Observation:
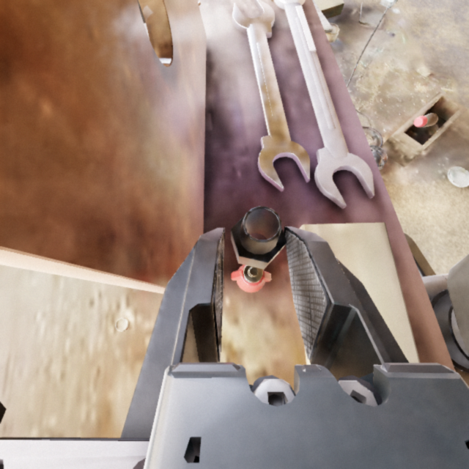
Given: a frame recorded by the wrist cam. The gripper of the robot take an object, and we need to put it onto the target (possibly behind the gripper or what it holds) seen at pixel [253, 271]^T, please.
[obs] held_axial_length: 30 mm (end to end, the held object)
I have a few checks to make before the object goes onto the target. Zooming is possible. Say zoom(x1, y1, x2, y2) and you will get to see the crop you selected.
zoom(220, 220, 320, 320)
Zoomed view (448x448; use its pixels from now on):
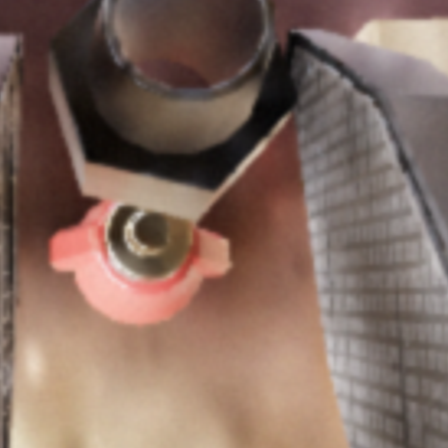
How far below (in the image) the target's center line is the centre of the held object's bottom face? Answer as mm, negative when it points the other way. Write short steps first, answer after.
Leading end at (159, 114), target at (150, 230)
Gap along the axis ≈ 14.3 mm
Pushed straight on, it lands at (149, 146)
Its miss has a component of 84.1 px toward the top of the picture
Scale that way ≈ 8.1 px/mm
Offset = 84.1 / 8.1 = 10.4 mm
Answer: -10.4
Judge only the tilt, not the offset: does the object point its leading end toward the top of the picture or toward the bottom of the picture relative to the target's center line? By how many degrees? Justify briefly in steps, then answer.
Leading end at (159, 114)
30 mm back along its center line: (189, 16)
If it were straight, that would be at (191, 16)
The difference has a component of 0.4 px toward the bottom of the picture
At about 11.13 px/mm, that's 0.4 / 11.13 = 0.0 mm
Its back end leans asin(0.0 / 30) = 0° that way
Answer: 0°
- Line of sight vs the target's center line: 11°
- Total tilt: 0°
